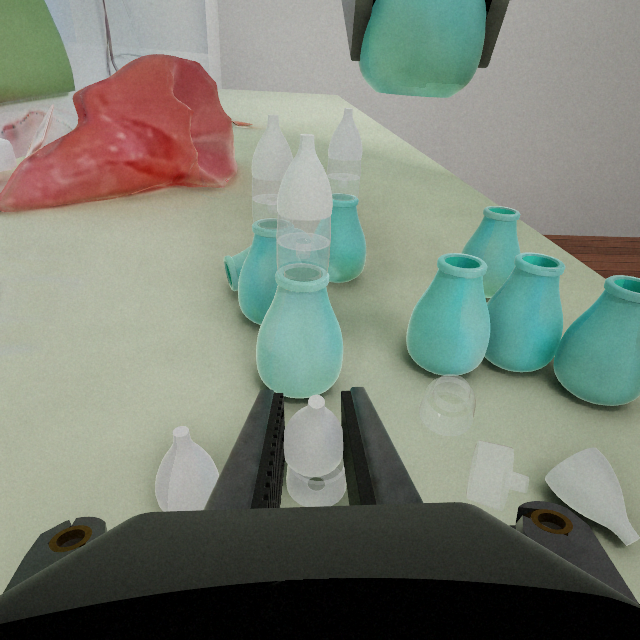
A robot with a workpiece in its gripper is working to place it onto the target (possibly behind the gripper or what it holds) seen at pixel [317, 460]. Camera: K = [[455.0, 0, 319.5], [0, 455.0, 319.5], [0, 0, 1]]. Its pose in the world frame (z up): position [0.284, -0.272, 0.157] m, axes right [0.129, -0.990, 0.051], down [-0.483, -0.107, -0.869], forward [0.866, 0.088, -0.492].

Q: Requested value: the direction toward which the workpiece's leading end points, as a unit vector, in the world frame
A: [0.28, 0.04, -0.96]
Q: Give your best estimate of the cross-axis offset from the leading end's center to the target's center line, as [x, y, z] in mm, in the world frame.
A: [-0.2, -1.8, 0.0]
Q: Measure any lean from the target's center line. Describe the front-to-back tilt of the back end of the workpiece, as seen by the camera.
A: Leaning toward the camera
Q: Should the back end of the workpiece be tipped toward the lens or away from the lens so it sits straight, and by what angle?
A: Away from the lens, 16°
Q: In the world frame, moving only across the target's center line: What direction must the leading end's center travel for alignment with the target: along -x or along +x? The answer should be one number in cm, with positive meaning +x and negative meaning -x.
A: 0.0
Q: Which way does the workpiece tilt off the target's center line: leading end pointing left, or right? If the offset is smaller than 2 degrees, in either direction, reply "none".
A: none
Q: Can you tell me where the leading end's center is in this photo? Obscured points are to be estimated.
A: [313, 448]
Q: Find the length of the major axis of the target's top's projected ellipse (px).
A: 59 px
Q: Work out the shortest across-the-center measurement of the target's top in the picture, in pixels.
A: 45 px
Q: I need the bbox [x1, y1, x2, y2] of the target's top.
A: [288, 438, 347, 483]
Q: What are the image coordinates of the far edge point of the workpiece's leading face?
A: [315, 421]
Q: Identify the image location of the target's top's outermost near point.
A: [316, 484]
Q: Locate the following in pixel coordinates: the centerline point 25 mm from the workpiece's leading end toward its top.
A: [316, 403]
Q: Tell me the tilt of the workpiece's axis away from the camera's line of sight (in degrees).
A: 29 degrees
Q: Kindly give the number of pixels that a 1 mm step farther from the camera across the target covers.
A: 2.4
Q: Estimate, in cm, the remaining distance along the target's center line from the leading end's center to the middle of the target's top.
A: 0.5 cm
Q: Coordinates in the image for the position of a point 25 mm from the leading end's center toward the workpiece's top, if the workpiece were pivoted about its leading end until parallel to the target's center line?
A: [316, 385]
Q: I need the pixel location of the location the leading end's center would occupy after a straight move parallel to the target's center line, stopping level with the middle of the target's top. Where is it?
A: [312, 458]
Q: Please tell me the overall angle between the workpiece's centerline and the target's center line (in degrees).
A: 16 degrees
